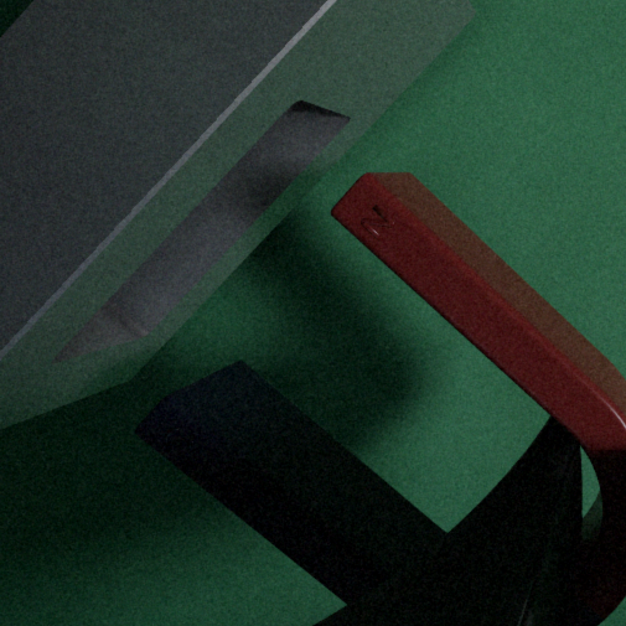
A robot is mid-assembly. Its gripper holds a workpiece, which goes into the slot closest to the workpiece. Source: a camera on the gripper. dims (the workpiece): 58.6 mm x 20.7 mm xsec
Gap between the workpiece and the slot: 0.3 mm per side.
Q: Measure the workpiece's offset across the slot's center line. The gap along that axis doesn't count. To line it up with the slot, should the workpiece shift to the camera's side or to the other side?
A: the other side

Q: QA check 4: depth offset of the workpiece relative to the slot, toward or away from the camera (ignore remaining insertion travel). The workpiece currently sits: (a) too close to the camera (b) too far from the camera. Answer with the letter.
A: a

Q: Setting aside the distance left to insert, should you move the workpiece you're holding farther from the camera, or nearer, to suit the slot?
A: Farther
